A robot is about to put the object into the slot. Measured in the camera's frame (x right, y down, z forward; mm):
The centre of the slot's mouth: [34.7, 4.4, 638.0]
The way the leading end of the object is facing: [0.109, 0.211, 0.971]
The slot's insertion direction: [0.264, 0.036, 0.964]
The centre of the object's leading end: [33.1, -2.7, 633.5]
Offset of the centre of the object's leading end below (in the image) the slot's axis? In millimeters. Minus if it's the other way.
-6.9
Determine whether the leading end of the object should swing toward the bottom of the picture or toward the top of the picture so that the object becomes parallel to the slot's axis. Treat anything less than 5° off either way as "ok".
Up
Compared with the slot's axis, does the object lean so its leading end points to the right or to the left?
Left
